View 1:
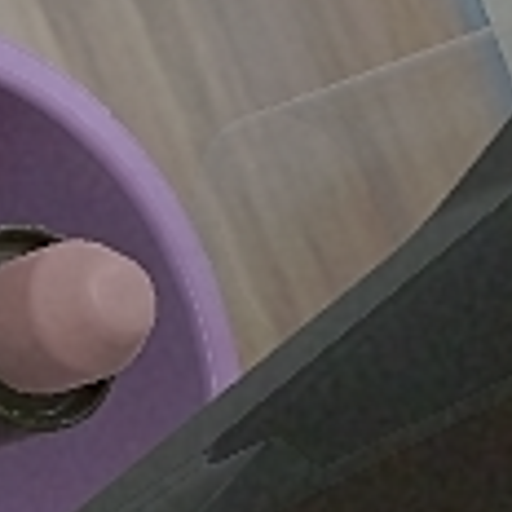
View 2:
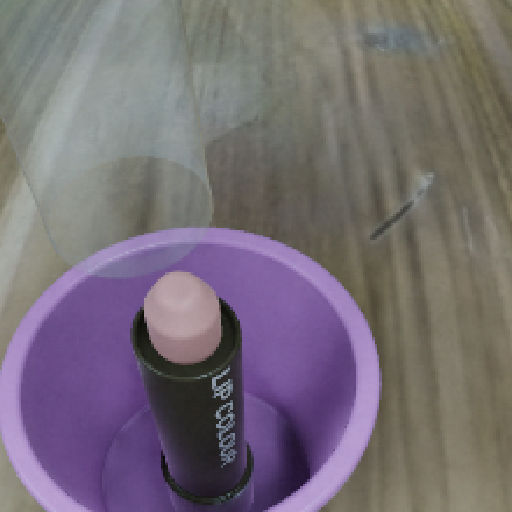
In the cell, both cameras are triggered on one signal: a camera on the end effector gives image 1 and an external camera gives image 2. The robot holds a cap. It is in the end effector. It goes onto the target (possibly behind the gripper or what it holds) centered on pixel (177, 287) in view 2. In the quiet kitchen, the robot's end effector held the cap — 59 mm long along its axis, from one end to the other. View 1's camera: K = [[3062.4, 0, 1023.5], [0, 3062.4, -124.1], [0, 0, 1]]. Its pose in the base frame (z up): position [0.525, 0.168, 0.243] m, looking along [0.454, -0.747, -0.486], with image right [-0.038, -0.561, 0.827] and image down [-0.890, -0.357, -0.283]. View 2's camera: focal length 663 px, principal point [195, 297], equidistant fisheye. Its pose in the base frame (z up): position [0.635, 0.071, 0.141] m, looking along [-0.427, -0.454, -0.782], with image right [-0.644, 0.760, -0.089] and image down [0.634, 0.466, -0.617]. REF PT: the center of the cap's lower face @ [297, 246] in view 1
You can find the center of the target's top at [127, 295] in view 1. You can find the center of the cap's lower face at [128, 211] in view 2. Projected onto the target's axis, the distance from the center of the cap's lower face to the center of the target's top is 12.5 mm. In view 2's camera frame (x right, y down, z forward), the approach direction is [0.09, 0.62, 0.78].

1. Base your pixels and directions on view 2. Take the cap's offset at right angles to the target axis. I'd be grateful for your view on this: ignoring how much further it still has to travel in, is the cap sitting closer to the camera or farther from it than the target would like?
farther
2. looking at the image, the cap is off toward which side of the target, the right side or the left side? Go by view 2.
the left side
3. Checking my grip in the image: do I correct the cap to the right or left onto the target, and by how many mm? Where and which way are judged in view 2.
Right, 4 mm
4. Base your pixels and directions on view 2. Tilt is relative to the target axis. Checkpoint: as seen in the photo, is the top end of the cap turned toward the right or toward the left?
left
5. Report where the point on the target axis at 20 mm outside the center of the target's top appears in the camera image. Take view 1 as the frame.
[329, 231]
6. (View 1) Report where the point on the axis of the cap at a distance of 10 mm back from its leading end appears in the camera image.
[403, 210]
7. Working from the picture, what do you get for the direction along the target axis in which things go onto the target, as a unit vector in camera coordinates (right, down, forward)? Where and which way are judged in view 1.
[-0.83, 0.28, 0.49]
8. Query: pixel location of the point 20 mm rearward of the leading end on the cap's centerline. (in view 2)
[86, 63]
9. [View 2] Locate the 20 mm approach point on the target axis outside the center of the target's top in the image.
[157, 166]
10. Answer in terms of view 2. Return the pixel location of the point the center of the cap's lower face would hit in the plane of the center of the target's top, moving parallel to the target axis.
[144, 281]
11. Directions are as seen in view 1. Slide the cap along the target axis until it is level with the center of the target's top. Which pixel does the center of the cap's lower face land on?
[173, 284]
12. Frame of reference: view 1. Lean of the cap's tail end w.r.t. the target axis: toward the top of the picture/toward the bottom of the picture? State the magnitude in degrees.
Up, 1°
